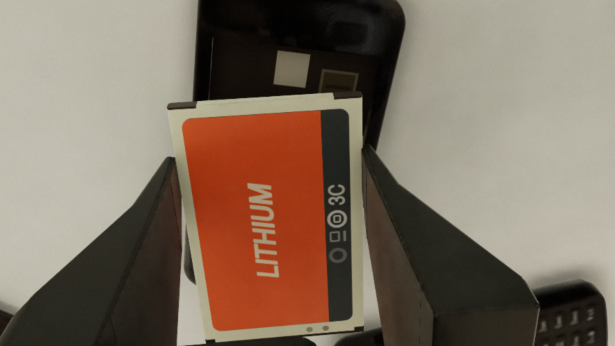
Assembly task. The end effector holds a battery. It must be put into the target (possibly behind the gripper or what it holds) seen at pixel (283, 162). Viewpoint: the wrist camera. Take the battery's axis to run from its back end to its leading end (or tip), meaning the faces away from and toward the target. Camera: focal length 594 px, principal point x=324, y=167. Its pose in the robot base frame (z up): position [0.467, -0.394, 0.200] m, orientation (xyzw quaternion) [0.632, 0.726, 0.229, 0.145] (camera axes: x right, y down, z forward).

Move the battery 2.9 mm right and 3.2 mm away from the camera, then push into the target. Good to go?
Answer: No. That move goes the wrong way. Swing the battery's back end 5° away from the camera, pivoting on its leading end. Turn it 11° clockwise, as seen from its back end. Move the battery 2.9 mm right and 3.2 mm towards the camera. Then push it straight in.
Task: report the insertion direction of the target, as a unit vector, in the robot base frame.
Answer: [0.00, 0.00, -1.00]
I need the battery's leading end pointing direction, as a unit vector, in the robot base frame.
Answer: [0.08, 0.01, -1.00]
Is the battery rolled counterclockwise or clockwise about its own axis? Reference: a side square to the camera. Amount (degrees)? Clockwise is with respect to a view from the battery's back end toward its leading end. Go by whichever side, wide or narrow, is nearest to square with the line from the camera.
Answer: Counterclockwise, 3°
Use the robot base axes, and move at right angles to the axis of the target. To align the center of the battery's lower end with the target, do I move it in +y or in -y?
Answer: +y
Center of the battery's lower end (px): x=276, y=225
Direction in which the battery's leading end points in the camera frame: [-0.09, -0.45, 0.89]
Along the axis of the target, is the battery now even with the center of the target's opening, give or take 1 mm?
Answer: No
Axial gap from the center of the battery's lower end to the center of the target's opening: 34.4 mm
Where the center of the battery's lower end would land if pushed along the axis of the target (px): x=275, y=169
